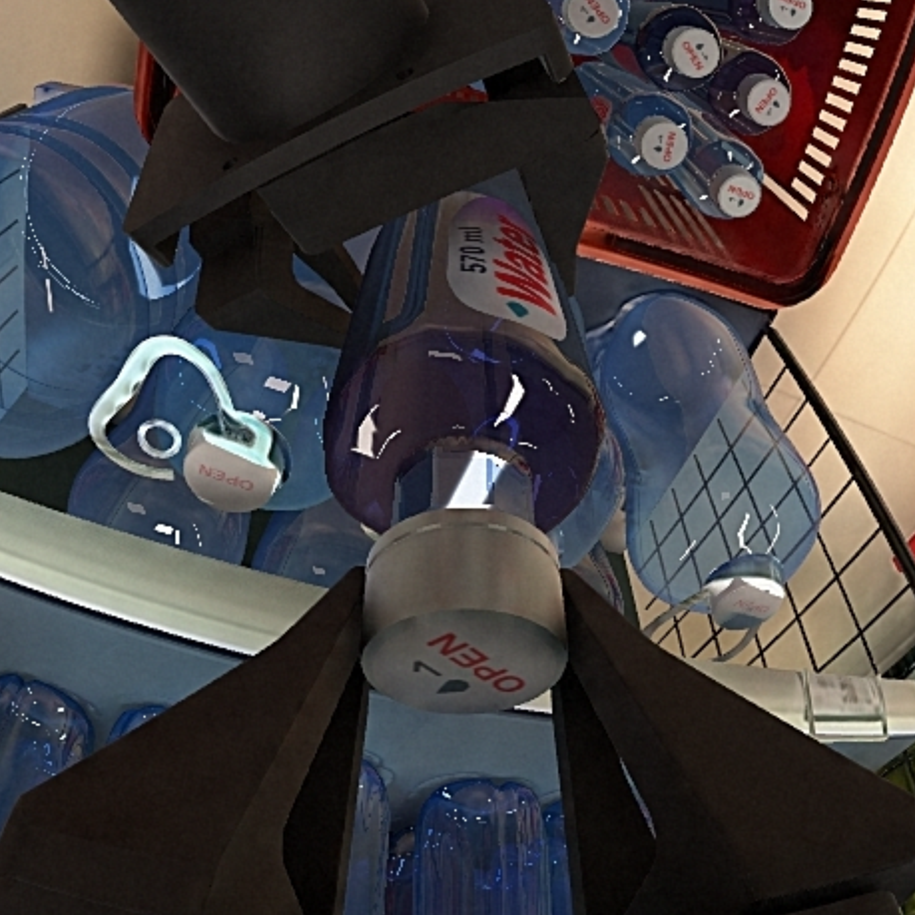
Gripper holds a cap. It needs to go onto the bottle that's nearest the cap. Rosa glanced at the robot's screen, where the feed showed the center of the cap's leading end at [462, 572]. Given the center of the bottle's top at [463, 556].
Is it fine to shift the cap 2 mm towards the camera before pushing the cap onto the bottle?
Not yet. That move goes the wrong way. Move the cap 2 mm away from the camera. Then slide it straight on.
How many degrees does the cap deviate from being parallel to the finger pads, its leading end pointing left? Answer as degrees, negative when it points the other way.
0
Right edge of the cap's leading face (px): [558, 570]
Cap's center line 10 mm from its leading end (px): [463, 620]
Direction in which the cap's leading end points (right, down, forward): [0.00, -0.60, 0.80]
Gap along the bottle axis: 5 mm
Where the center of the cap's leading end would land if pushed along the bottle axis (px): [462, 548]
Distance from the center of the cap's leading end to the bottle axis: 2 mm
